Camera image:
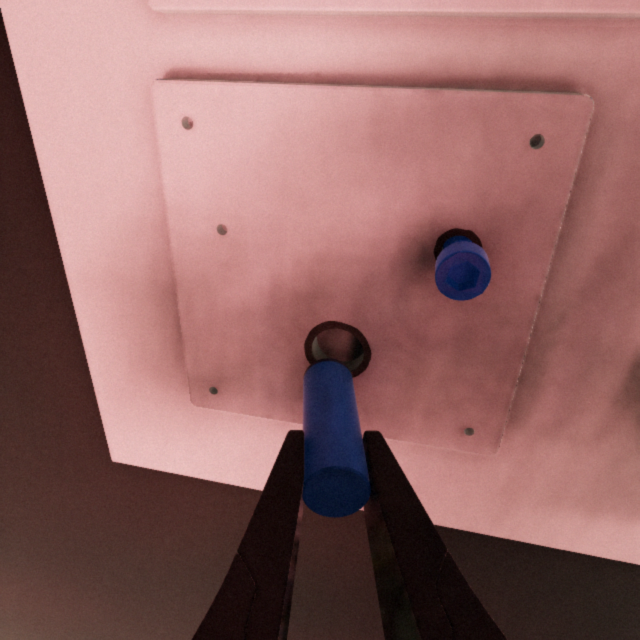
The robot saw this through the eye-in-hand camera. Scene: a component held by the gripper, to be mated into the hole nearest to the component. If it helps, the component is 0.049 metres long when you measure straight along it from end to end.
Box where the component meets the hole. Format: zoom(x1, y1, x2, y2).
zoom(170, 280, 420, 530)
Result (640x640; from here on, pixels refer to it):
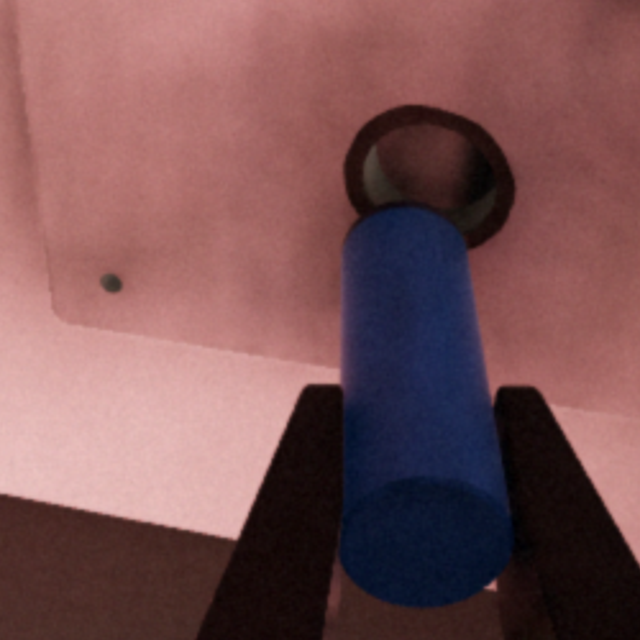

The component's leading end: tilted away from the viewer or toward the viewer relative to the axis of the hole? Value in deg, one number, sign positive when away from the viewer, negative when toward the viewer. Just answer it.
6

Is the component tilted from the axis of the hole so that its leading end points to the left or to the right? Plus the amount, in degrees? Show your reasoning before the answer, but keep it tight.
Leading end at [403, 252]
30 mm back along its center line: [414, 406]
If it were straight, that would be at [348, 411]
The difference has a component of 60.9 px to the right
At about 9.51 px/mm, that's 60.9 / 9.51 = 6.4 mm
Its rear end leans asin(6.4 / 30) = 12° that way, so its leading end points to the left
Answer: 12° left

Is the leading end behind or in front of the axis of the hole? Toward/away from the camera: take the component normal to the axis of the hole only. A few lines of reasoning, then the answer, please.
Leading end at [403, 252], hole at [428, 184]
Gap along the axis ≈ 3.1 mm
Pushed straight in, it lands at [408, 239]
Its miss has a component of 58.5 px away from the viewer
Scale that way ≈ 6.47 px/mm
Offset = 58.5 / 6.47 = 9.0 mm
Answer: behind

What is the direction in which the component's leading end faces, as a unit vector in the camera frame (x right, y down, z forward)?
[-0.02, -0.42, 0.91]

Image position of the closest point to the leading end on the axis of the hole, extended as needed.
[424, 197]

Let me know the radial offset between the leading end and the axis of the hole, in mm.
9.0
